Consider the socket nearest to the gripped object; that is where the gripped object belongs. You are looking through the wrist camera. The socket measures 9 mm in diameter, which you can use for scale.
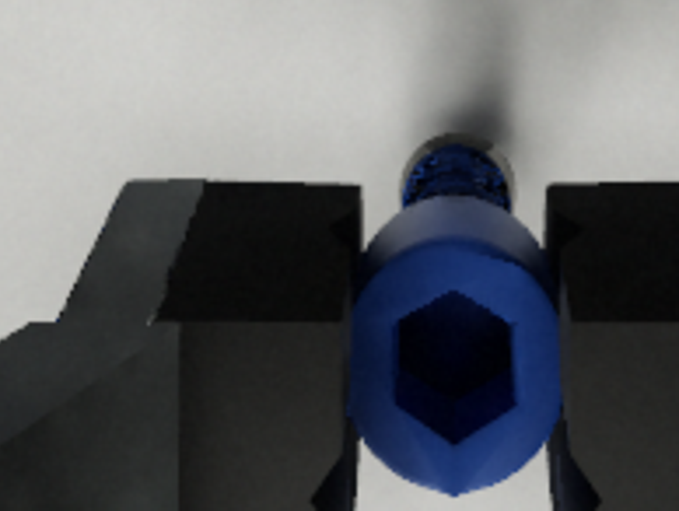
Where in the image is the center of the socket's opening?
(458,191)

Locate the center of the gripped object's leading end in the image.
(456,200)

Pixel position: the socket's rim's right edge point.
(516,192)

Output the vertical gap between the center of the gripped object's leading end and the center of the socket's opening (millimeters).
2 mm

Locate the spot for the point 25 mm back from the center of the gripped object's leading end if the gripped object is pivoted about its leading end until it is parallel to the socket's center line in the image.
(454,430)

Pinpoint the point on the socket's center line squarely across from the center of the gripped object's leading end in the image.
(458,206)

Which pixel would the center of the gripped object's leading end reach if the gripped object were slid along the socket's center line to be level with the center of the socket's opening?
(456,186)

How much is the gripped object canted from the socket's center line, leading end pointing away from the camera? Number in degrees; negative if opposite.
11

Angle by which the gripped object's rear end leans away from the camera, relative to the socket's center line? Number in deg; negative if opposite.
-11

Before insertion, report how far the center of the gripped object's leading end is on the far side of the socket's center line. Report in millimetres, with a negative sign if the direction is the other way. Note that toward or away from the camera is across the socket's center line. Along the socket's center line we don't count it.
0
